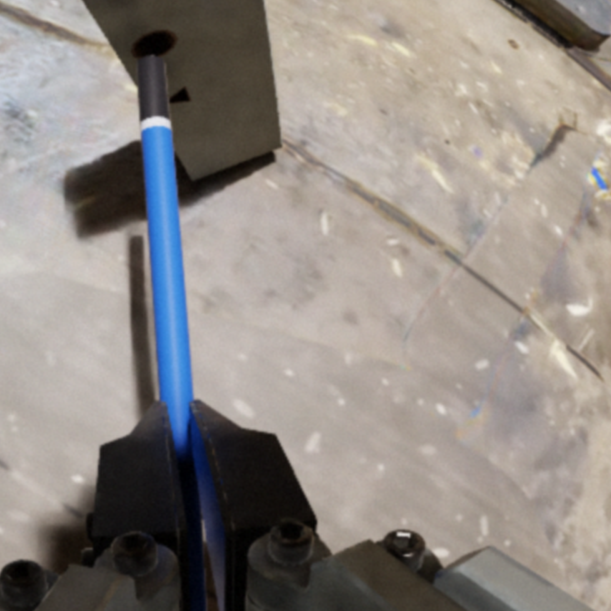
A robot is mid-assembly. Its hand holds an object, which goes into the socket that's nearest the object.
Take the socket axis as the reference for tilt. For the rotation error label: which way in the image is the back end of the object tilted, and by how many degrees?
Left, 14°

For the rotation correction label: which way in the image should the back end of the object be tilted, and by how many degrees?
Right, 14°

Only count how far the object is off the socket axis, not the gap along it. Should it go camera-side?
No.

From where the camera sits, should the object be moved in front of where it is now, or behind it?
behind

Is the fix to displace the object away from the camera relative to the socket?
Yes

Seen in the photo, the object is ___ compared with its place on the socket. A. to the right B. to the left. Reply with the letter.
B
